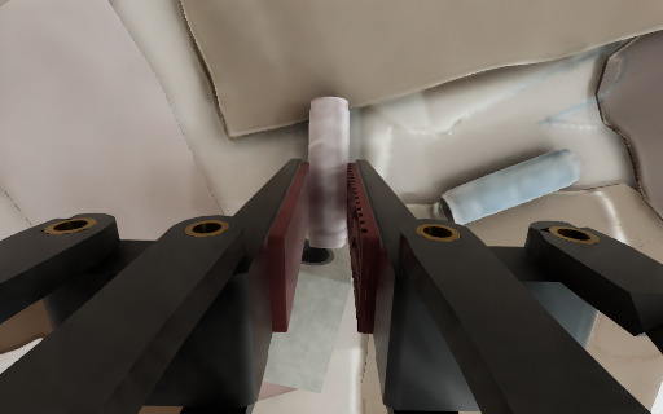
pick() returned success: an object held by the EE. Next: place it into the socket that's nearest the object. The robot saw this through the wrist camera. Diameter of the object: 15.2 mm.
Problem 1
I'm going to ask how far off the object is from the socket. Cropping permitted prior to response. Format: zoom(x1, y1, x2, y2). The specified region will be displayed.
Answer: zoom(210, 70, 420, 280)
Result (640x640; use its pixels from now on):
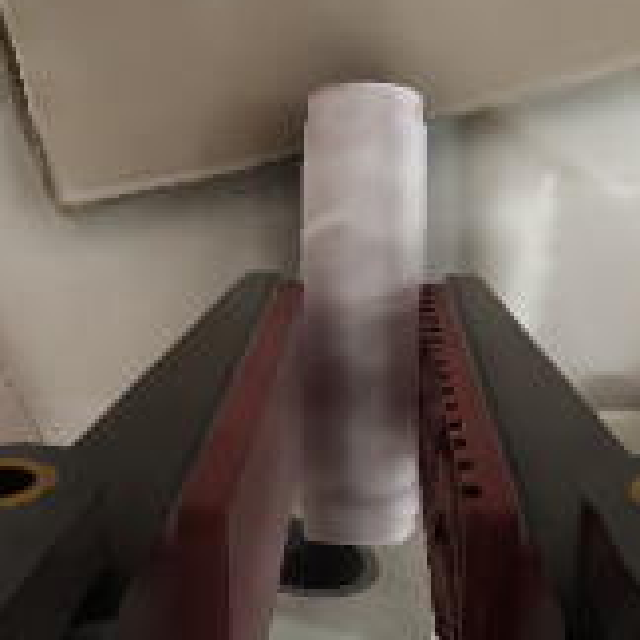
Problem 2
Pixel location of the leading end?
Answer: [358, 536]
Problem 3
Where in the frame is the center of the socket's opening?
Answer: [300, 553]
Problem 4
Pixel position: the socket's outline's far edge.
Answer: [309, 524]
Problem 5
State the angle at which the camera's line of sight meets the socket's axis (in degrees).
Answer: 61.9
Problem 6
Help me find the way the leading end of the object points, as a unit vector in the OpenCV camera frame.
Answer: [-0.02, 1.00, 0.04]
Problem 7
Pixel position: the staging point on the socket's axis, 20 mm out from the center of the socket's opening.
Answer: [332, 408]
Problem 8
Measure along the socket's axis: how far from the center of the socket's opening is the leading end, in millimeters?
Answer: 4 mm
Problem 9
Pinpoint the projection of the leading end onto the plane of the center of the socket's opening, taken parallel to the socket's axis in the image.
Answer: [351, 562]
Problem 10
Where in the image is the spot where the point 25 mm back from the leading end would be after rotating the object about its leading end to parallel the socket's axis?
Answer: [403, 350]
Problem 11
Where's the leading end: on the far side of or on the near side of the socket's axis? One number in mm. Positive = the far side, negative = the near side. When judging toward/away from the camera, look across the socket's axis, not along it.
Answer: 0
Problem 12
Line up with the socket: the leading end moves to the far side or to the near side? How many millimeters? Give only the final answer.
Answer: 0 mm
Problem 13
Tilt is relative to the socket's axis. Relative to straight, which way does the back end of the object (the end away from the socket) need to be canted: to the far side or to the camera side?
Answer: Camera side
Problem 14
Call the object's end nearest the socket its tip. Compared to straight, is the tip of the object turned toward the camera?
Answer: Yes
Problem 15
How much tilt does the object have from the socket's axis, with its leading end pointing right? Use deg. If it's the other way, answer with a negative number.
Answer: 12.0
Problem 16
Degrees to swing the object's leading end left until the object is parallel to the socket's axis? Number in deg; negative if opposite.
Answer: 12.0
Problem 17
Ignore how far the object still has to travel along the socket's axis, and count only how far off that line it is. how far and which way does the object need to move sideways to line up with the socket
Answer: 7 mm left
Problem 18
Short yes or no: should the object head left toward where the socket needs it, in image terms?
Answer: Yes
